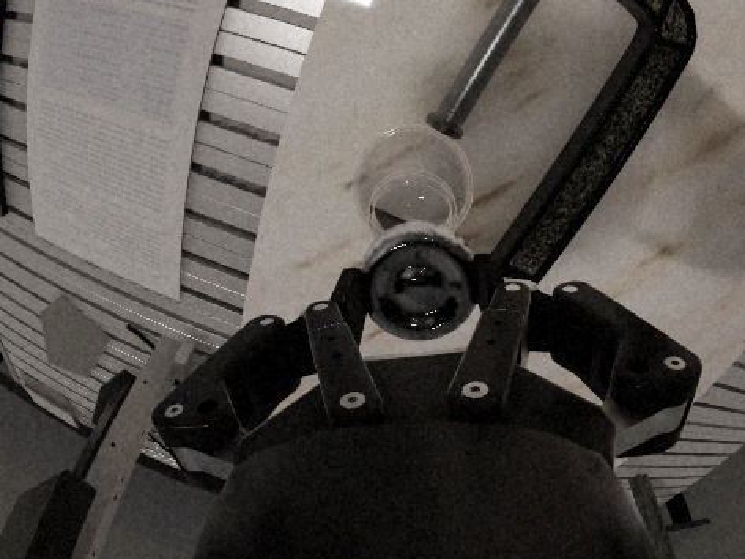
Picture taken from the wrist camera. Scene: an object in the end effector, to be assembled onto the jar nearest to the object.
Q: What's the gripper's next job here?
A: Swing the object's back end 13.1 degrees away from the camera, pivoting on its leading end. Shift the object 3.4 mm left and 7.2 mm toward the camera. Then slide it straight on.
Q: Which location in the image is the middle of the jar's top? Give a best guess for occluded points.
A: (412, 221)
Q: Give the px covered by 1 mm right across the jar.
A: 1.9
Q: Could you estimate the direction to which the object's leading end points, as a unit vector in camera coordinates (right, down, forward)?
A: [0.01, -0.32, 0.95]
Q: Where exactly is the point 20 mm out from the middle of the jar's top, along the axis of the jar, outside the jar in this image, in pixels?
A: (411, 240)
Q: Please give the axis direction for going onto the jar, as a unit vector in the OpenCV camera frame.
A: [0.00, -0.53, 0.85]
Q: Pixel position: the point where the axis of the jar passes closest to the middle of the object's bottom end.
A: (411, 264)
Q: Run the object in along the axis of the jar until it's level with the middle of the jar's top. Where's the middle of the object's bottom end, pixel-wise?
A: (418, 233)
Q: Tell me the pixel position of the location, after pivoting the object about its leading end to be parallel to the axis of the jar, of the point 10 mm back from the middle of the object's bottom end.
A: (419, 291)
